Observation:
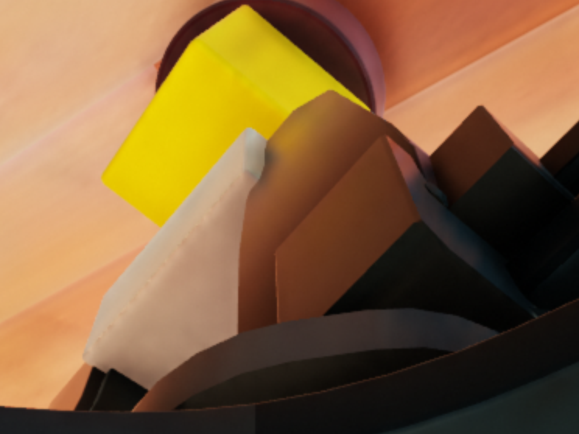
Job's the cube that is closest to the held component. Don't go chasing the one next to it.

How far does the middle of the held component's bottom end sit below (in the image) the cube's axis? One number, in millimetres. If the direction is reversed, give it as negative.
3.6
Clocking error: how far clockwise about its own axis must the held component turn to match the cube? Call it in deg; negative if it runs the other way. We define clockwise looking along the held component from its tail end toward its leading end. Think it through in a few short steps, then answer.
Across its leading end, its midline runs from (171, 214) to (350, 346)
Matched to the cube, that would run from (166, 220) to (354, 342)
So it's rolled about 3° clockwise
Final answer: -3
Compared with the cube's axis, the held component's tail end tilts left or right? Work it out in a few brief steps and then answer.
Leading end at (265, 283)
10 mm back along its center line: (265, 325)
If it were straight, that would be at (244, 325)
The difference has a component of 20.2 px right
At about 8.76 px/mm, that's 20.2 / 8.76 = 2.3 mm
Its tail end leans asin(2.3 / 10) = 13° that way, so its leading end points left
Final answer: right
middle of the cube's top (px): (218, 174)
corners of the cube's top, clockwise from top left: (192, 34), (352, 166), (241, 293), (94, 181)
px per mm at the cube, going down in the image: 6.4
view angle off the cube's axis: 27°
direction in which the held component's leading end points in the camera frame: [-0.05, -0.50, 0.87]
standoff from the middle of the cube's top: 25.7 mm
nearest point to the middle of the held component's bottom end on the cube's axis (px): (160, 248)
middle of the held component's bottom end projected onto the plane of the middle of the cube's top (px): (305, 203)
